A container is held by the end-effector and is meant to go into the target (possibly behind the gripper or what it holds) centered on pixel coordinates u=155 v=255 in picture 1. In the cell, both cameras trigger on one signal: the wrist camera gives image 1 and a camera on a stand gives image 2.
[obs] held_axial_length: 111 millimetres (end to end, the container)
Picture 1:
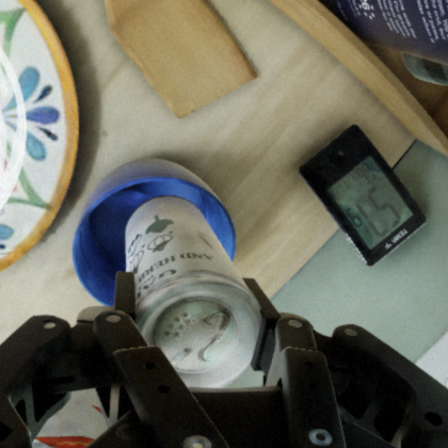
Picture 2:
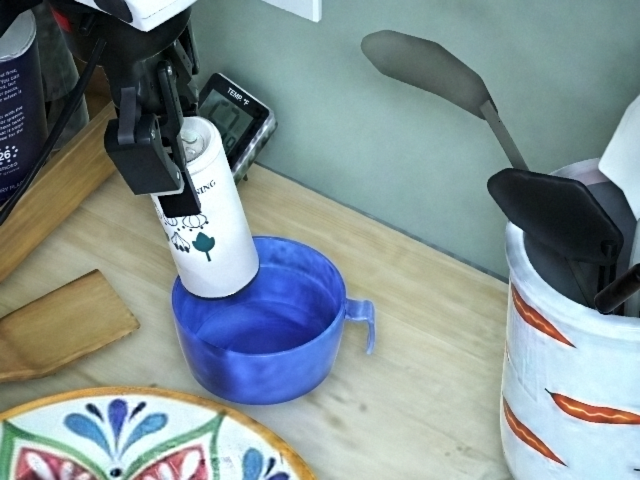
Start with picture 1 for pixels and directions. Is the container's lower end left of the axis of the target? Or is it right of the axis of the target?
Right
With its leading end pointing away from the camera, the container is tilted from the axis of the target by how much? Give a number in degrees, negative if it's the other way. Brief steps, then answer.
If it were straight, the container would be seen about 32° from end-on
It's seen about 21° from end-on
Its tail end leans 32 - 21 = 11° closer to the camera, so its leading end points farther from the camera
So: 11
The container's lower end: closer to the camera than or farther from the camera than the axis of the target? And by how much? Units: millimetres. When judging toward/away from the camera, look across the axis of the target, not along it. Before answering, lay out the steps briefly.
Picture 1: leading end at x=167, y=236, target at x=155, y=255
Picture 2: leading end at x=220, y=271, target at x=259, y=294
Let g be the gap along the axis, d the offset away from picture 1's camera, and s the offset to the right in picture 1
s ≈ 9.5 mm
In picture 1 it looks -9.5 mm out along the axis: 0.56 g + 0.83 d - 0.03 s = -9.5
In picture 2 it looks -23.2 mm across the axis (right is positive): 0.98 d - 0.18 s = -23.2
Solving: g = 16.0 mm, d = -21.9 mm
So: Closer, 21.9 mm
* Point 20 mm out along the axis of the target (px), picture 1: x=159, y=273
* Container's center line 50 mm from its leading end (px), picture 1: x=176, y=272
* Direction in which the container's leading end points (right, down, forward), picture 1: [-0.01, -0.37, 0.93]
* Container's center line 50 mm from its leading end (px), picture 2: x=202, y=215
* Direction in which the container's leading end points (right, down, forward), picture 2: [0.20, 0.69, 0.70]
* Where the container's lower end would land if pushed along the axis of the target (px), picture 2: x=221, y=289
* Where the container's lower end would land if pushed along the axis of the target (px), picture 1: x=163, y=223
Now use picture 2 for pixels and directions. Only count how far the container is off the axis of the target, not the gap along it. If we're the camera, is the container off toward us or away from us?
away from us
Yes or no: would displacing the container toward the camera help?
Yes
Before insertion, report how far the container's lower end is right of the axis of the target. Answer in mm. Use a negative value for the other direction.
-23.1
